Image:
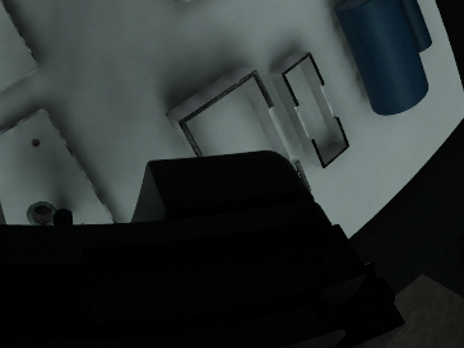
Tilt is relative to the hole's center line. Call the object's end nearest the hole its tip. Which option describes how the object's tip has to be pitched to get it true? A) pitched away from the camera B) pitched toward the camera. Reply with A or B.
A

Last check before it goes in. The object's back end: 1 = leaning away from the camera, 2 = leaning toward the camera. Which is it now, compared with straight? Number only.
1

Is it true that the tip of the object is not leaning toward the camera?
No

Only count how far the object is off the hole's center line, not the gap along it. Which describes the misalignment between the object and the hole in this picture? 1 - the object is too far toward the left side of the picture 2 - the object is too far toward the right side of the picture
2

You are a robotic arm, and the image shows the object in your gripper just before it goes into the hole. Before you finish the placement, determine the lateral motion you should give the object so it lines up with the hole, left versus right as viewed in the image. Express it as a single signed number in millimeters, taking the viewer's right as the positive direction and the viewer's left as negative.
-8.6 mm

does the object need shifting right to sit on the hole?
no
